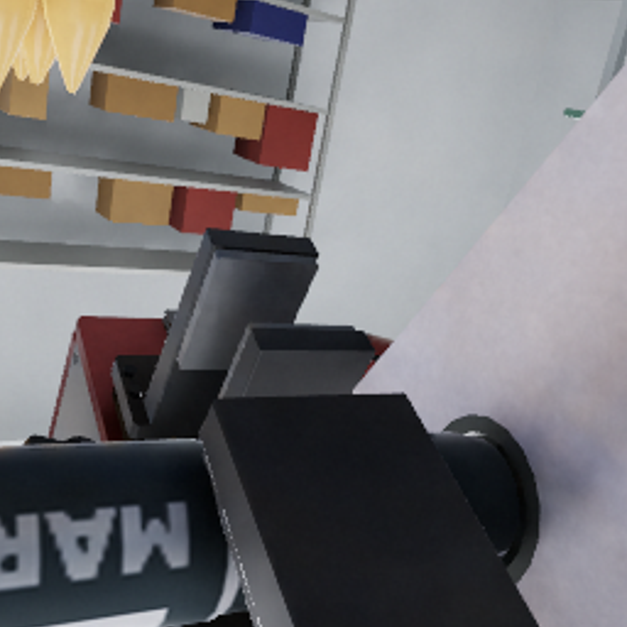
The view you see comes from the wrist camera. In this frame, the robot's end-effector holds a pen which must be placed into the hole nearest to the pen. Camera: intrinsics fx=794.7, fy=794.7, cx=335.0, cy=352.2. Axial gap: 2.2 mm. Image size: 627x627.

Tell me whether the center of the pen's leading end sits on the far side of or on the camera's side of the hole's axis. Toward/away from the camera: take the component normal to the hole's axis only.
camera's side
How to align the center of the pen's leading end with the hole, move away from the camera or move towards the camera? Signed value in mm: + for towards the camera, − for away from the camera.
-2
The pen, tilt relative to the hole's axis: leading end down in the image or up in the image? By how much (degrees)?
0°
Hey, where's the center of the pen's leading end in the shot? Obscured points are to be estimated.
(473, 500)
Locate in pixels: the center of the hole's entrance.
(476, 503)
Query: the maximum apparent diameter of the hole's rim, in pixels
145 px
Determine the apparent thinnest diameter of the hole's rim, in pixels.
92 px
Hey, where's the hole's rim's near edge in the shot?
(525, 498)
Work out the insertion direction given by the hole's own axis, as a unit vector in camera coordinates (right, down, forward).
[0.86, 0.02, 0.50]
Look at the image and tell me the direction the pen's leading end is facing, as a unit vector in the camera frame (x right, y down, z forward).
[0.86, 0.02, 0.52]
